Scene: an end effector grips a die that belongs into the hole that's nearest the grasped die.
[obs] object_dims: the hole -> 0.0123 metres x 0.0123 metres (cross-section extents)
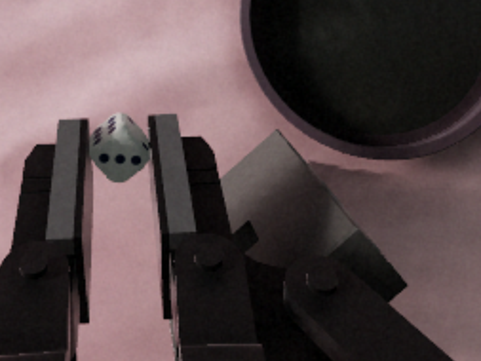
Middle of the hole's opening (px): (233,247)
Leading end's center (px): (134,163)
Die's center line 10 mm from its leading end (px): (106,132)
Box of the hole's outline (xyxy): [210, 219, 259, 276]
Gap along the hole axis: 29.8 mm
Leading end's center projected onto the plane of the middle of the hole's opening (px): (220,263)
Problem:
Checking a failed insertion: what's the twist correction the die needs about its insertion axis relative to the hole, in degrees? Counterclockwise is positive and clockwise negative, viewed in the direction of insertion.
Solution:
7°
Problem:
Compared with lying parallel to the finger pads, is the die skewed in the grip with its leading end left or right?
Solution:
Right
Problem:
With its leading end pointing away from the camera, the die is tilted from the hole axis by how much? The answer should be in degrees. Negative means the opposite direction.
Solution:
10
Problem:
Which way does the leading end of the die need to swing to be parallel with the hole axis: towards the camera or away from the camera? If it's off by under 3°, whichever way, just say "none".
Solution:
Towards
